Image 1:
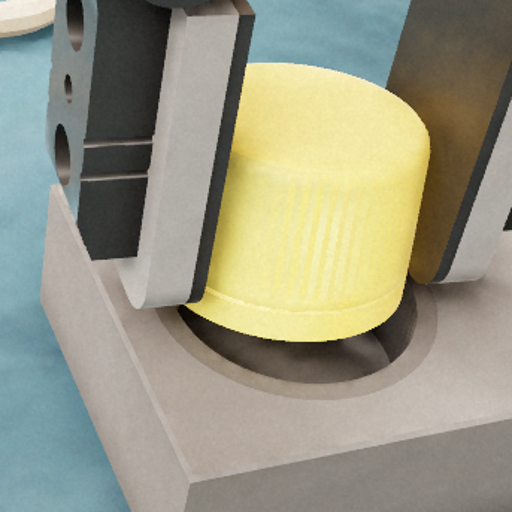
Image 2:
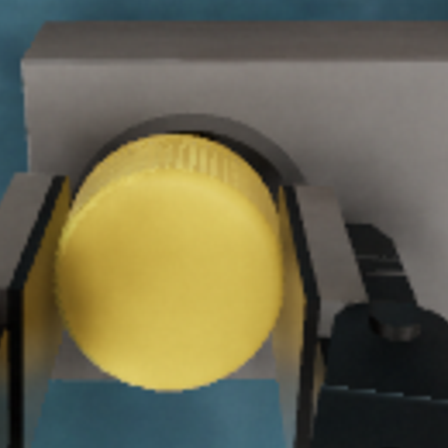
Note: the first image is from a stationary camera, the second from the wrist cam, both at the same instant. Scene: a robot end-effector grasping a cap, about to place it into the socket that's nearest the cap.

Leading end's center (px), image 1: (280, 270)
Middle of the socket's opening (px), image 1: (294, 292)
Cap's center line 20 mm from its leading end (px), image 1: (305, 116)
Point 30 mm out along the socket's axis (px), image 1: (348, 84)
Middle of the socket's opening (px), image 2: (192, 230)
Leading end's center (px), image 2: (173, 238)
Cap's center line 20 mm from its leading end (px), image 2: (168, 283)
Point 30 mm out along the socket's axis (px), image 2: (181, 341)
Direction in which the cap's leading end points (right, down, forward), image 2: [-0.01, -0.15, 0.99]
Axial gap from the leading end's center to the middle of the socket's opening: 3.5 mm
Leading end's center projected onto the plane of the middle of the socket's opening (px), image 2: (175, 227)
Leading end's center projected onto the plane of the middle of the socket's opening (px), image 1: (275, 292)
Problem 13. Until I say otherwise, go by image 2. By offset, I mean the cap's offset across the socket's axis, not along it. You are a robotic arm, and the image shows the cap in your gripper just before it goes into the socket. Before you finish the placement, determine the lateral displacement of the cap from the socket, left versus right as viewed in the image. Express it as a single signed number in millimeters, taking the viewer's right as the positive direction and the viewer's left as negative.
-2.4 mm
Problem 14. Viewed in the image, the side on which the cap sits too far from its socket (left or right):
Left
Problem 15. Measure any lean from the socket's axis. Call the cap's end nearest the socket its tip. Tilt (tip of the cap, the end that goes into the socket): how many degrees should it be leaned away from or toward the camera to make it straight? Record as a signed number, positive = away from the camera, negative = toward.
-10.0°
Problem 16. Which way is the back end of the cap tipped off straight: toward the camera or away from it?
The back end is tipped toward the camera.
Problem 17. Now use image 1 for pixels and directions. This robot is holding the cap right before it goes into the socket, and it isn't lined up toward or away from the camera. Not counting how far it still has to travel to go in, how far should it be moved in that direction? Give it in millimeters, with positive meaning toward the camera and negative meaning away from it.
-0.8 mm
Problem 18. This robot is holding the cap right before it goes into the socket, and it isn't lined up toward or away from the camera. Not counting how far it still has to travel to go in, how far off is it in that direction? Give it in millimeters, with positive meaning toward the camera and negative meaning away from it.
+0.8 mm
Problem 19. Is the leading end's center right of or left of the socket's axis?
Left
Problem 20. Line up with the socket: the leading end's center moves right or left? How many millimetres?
Right, 2.3 mm
